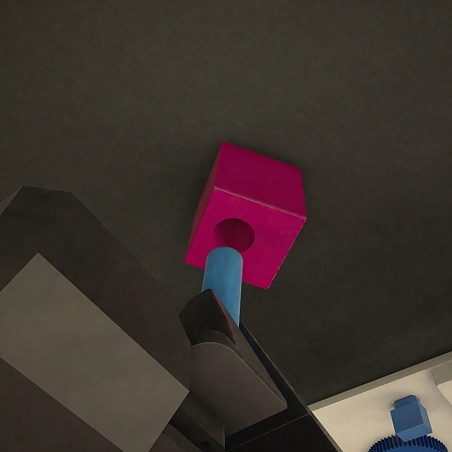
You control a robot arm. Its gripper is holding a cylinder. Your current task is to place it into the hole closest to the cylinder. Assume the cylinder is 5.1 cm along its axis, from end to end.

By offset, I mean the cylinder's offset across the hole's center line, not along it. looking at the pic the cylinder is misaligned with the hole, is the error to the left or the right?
to the left

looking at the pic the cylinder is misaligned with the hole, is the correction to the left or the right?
to the right

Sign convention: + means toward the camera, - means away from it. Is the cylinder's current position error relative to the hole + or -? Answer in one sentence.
The error is +.
